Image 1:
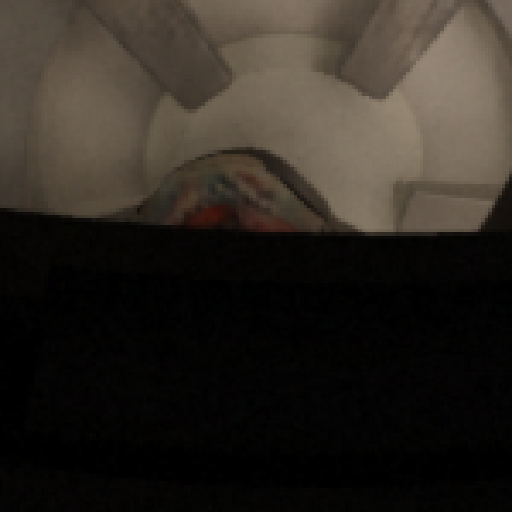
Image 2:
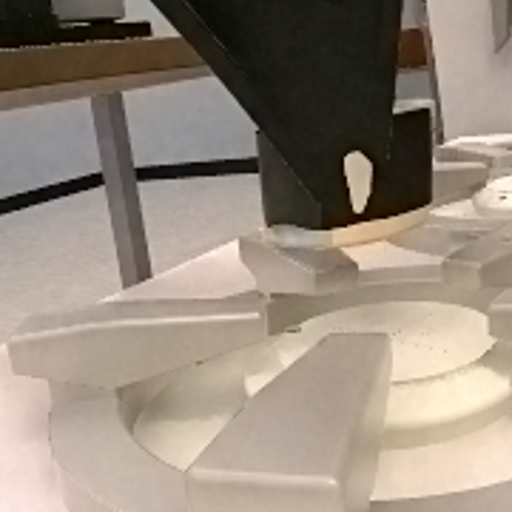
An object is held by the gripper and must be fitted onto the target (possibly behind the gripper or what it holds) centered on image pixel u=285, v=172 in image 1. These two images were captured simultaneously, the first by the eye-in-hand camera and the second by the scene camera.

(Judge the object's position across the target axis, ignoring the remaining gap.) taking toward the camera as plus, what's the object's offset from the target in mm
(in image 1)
-5 mm

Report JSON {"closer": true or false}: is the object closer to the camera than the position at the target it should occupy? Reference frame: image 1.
{"closer": false}

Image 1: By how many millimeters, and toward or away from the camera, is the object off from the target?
5 mm away from the camera.

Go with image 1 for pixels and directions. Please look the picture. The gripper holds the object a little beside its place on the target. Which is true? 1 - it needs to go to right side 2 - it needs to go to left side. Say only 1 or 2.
1

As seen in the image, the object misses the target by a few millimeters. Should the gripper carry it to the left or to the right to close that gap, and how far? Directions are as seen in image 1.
To the right, 9 mm
